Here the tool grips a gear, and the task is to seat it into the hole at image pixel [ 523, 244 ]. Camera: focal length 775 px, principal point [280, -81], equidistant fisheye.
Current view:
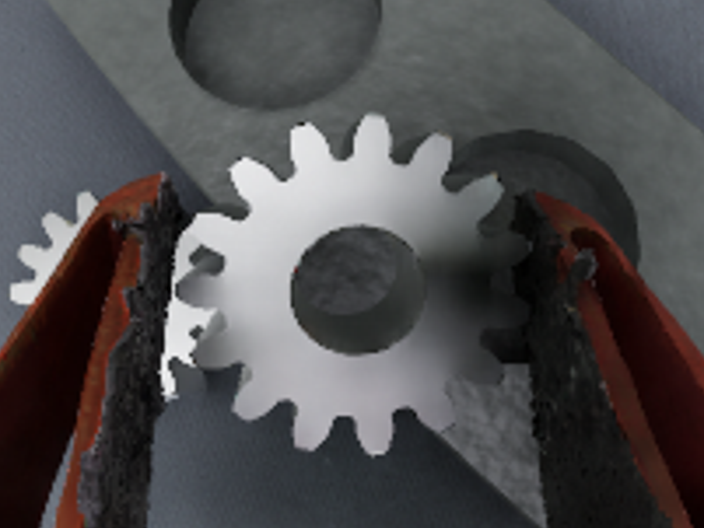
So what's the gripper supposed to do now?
Swing the gear's tail end 6° to the left and 14° toward the top of the picture, pivoting on its leading end. Move the gear 31.6 mm to the right and 4.8 mm toward the top of the picture. Then guide it straight in.
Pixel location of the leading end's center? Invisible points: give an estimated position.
[344, 265]
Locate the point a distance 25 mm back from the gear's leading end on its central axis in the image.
[358, 291]
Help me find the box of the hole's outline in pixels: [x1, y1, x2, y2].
[400, 130, 639, 364]
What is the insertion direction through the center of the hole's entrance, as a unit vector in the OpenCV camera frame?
[0.13, 0.54, 0.83]
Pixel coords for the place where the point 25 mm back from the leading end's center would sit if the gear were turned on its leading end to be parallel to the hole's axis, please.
[334, 240]
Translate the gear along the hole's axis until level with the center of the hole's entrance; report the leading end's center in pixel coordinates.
[352, 283]
